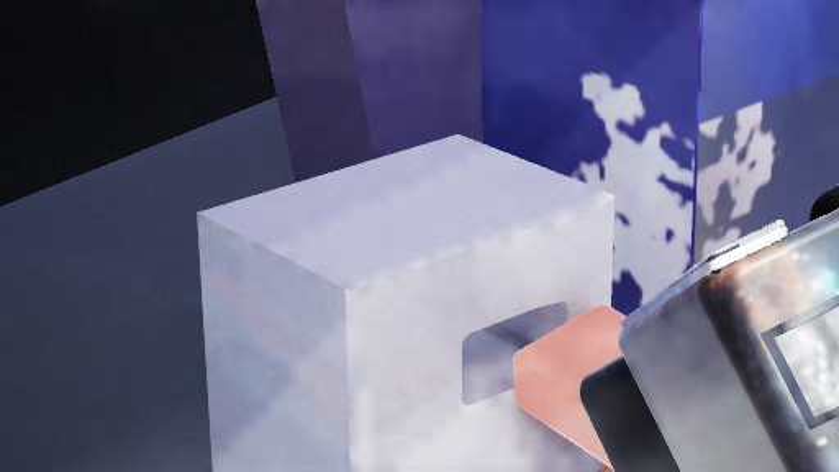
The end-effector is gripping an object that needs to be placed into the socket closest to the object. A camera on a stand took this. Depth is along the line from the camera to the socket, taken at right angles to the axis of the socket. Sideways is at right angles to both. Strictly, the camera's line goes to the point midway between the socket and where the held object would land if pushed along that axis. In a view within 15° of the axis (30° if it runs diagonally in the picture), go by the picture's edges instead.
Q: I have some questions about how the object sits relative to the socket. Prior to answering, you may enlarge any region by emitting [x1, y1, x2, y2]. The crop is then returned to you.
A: [420, 202, 690, 472]
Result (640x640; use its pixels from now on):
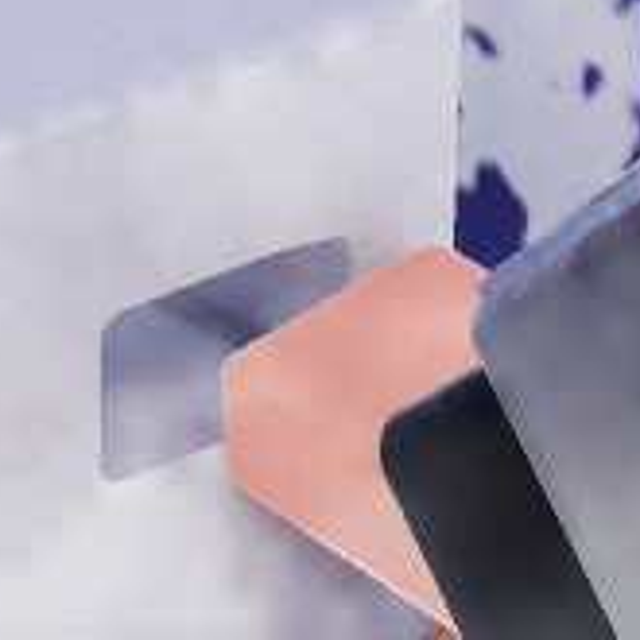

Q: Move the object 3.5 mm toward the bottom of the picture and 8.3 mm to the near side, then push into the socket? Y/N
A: No. Tilt the object's back end 5 degrees toward the top of the picture and 4 degrees to the near side, pivoting on its leading end. Roll it 10 degrees clockwise, as seen from its back end. Then make that move, and push it straight in.

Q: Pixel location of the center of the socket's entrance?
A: (228, 356)

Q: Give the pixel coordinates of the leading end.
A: (326, 350)

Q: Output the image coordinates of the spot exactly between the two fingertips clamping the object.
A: (594, 498)

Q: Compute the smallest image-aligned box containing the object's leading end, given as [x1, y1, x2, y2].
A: [212, 237, 435, 470]

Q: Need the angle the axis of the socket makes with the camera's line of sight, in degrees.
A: 49 degrees

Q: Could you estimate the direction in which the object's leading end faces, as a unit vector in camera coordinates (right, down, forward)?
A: [-0.64, -0.40, 0.65]

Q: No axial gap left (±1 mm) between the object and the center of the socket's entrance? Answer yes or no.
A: Yes

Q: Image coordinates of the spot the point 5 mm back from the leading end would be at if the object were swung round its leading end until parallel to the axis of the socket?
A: (374, 373)

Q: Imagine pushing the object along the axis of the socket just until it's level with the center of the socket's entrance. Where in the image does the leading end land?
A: (316, 345)

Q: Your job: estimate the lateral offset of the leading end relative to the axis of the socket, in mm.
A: 9.0 mm
